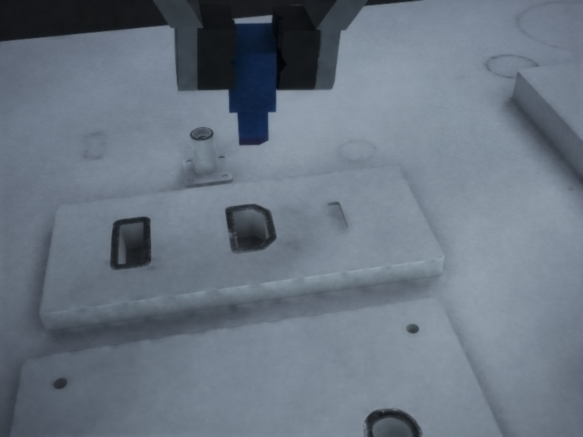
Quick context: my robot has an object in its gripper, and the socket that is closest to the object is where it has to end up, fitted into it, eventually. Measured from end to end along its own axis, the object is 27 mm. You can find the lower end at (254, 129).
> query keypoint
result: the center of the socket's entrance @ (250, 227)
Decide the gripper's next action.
Swing the object's tail end 2° towards the camera, pivoting on its lower end. Shift the object 3.4 mm left and 2.4 mm towards the camera. Then guide it straight in.
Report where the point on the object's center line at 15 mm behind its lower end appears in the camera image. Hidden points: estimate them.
(251, 81)
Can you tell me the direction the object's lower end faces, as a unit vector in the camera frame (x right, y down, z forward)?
[0.01, 0.80, 0.60]
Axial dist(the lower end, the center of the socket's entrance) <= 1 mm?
no
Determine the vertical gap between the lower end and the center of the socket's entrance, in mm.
33.6
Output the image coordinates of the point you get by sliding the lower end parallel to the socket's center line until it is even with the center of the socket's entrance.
(261, 221)
